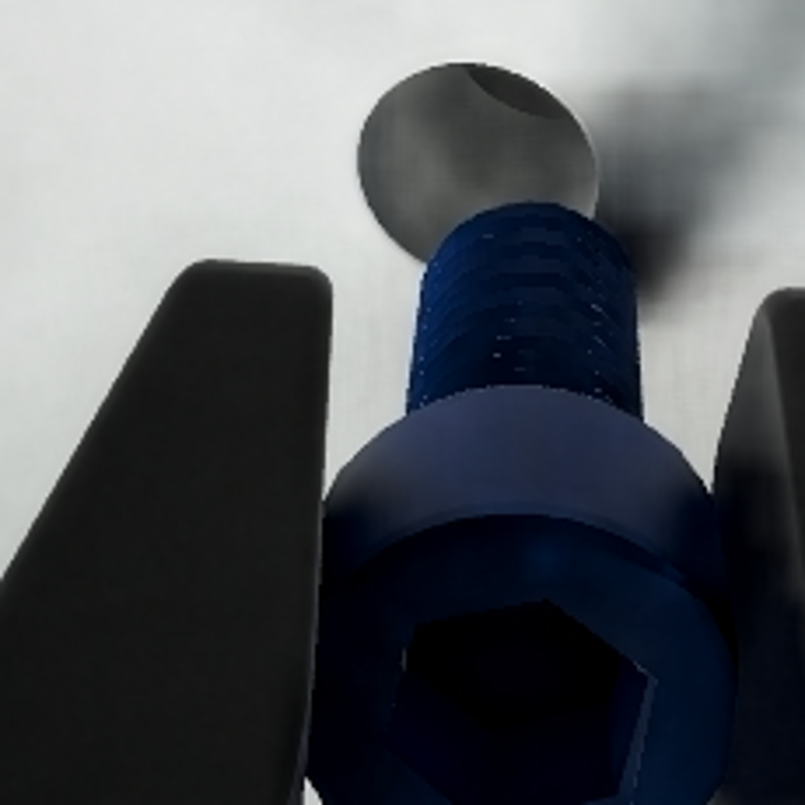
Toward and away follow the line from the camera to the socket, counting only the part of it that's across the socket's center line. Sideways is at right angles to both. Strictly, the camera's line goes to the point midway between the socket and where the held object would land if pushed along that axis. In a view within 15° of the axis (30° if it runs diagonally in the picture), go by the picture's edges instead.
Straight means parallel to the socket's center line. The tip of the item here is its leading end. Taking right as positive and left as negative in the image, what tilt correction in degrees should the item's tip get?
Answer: 8°

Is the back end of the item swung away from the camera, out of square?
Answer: No

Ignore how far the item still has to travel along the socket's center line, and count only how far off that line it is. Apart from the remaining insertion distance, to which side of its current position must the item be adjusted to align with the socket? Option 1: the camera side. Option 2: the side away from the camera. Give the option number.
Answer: 1

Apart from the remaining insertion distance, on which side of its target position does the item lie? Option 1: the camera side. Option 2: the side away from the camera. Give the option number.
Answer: 2

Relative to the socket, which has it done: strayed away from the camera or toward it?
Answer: away

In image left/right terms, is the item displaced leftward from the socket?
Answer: No

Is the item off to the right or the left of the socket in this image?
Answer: The right

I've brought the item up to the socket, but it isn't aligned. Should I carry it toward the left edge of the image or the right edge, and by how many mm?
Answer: The left edge, 4 mm
